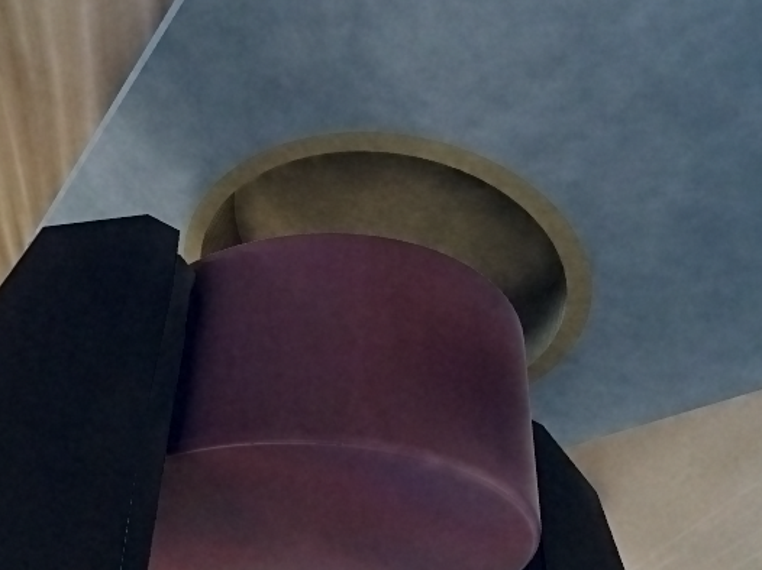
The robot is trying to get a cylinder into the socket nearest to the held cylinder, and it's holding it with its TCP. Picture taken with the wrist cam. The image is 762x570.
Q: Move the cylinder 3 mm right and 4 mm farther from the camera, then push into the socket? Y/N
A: No. Swing the cylinder's back end 14 degrees left, pivoting on its leading end. Then make that move, and slide it straight in.
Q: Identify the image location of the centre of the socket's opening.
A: [365, 297]
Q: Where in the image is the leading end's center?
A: [307, 369]
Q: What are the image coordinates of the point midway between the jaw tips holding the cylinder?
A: [295, 387]
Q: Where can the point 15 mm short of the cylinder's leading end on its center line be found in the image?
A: [292, 523]
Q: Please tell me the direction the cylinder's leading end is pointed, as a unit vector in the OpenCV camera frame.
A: [0.12, -0.80, 0.59]
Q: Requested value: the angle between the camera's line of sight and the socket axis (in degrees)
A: 52 degrees
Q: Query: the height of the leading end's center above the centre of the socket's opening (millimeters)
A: 13 mm
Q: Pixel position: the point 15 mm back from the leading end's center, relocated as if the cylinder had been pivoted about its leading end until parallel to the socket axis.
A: [250, 512]
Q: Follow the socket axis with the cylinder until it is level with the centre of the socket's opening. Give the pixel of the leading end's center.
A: [348, 267]
